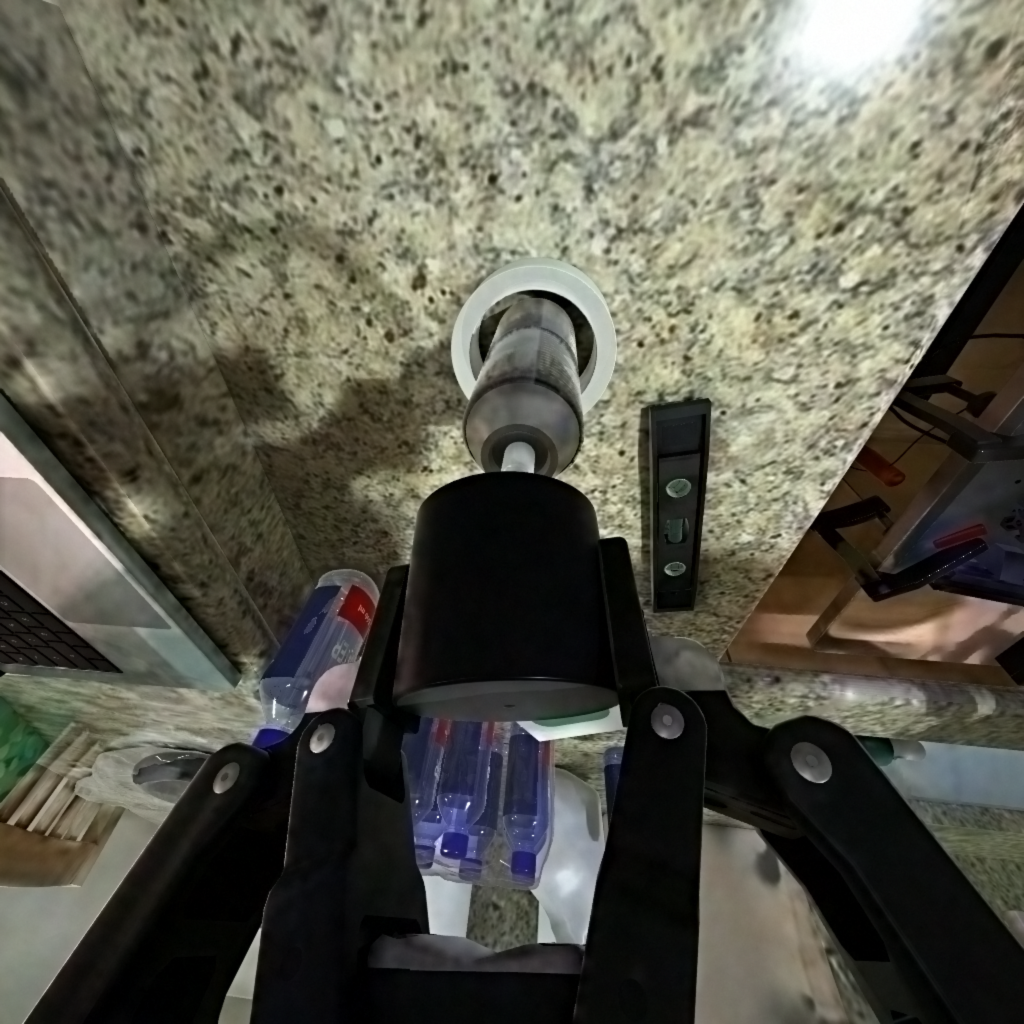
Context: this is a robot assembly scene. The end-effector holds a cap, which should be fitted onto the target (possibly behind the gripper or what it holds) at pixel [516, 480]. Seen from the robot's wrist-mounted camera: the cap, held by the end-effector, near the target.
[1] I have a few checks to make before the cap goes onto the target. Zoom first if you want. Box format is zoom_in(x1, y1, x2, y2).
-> zoom_in(360, 420, 670, 730)
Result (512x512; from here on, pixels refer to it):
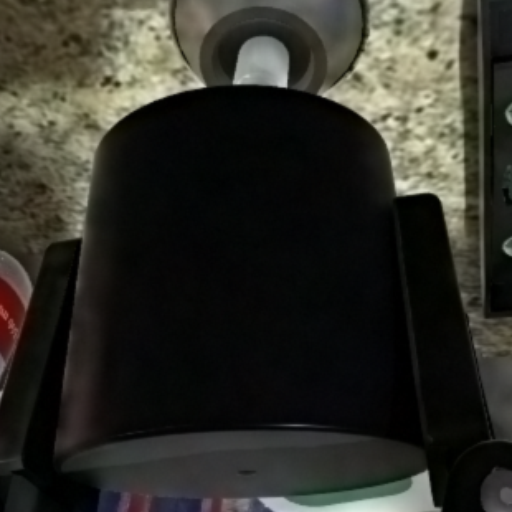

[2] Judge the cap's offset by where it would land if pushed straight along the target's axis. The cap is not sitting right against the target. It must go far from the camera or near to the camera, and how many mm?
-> Far from the camera, by 5.7 mm.

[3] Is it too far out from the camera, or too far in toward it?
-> Too far in toward the camera, 5.7 mm.

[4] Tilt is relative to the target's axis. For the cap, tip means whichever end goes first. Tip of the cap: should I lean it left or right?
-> Right.

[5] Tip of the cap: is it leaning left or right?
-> Left.

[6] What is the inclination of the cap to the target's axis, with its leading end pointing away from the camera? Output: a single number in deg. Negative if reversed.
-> -15

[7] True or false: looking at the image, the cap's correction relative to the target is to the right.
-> True

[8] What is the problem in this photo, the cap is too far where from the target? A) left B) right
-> A

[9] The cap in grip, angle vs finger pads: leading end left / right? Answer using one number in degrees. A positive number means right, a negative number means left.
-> -1

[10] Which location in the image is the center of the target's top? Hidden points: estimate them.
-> (258, 99)

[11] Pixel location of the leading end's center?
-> (242, 178)

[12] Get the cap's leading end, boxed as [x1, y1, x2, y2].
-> [93, 82, 390, 245]

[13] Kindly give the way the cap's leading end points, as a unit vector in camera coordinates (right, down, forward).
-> [-0.02, -0.82, 0.57]

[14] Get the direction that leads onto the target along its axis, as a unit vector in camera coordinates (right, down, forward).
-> [0.09, -0.64, 0.76]

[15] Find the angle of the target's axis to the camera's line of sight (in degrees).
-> 36 degrees

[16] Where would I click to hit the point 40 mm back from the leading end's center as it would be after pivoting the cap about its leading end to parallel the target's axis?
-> (212, 385)

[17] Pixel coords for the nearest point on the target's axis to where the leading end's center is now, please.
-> (244, 202)

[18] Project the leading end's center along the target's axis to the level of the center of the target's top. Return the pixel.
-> (257, 77)
